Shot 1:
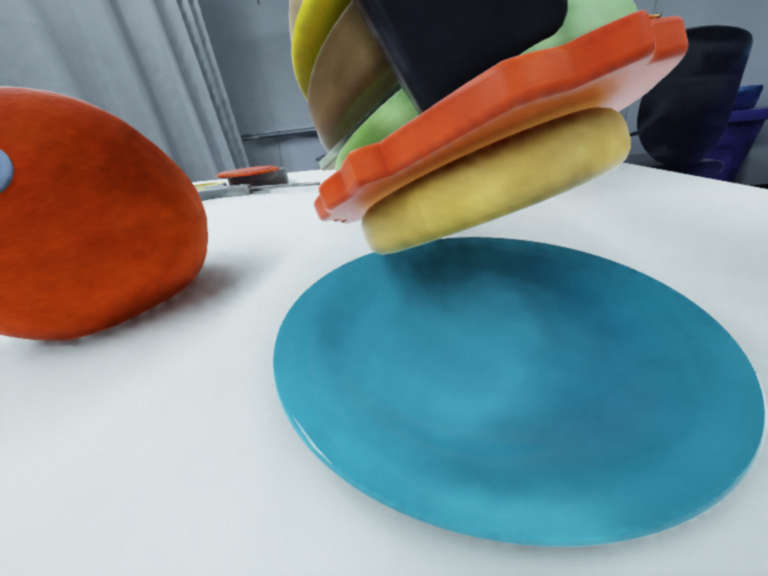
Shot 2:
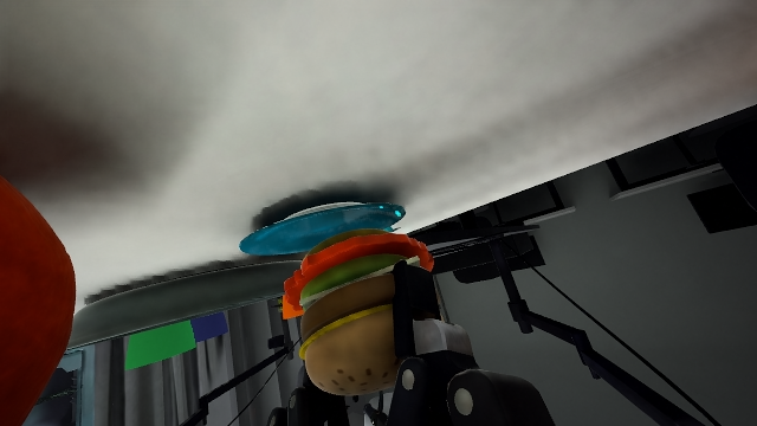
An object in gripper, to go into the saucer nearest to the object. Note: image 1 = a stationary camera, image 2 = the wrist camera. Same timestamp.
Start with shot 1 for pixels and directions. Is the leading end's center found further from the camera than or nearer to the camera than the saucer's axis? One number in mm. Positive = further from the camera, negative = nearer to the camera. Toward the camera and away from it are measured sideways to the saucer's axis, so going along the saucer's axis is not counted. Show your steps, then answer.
Shot 1: leading end at x=484, y=218, saucer at x=468, y=301
Shot 2: leading end at x=353, y=257, saucer at x=329, y=233
Let g be the gap along the axis, d the offset away from shot 1's camera, and s the offset to the right in shot 1
s ≈ 2.7 mm
In shot 1 it looks 21.9 mm out along the axis: 0.85 g + 0.53 d - 0.01 s = 21.9
In shot 2 it looks 11.0 mm across the axis (right is positive): 0.78 d + 0.62 s = 11.0
Solving: g = 18.3 mm, d = 12.0 mm
Answer: +12.0

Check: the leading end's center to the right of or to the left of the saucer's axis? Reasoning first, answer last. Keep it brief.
Leading end at x=484, y=218, saucer at x=468, y=301
Gap along the axis ≈ 18.5 mm
Pushed straight in, it lands at x=479, y=280
Its miss has a component of 10.4 px to the right
Scale that way ≈ 3.8 px/mm
Offset = 10.4 / 3.8 = 2.7 mm
Answer: right

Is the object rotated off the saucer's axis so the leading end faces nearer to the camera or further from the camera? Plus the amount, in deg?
nearer, 14°

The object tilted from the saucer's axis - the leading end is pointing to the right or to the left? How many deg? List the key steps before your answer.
Leading end at x=484, y=218
30 mm back along its center line: x=446, y=101
If it were straight, that would be at x=493, y=77
The difference has a component of 49.1 px to the left
At about 4.6 px/mm, that's 49.1 / 4.6 = 10.7 mm
Its tail end leans asin(10.7 / 30) = 21° that way, so its leading end points to the right
Answer: right, 21°
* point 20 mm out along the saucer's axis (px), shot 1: x=471, y=227
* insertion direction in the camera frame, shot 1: [0.10, 0.87, 0.48]
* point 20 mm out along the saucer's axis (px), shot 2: x=336, y=265
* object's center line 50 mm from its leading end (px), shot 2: x=374, y=349
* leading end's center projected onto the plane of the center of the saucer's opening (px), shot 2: x=347, y=228
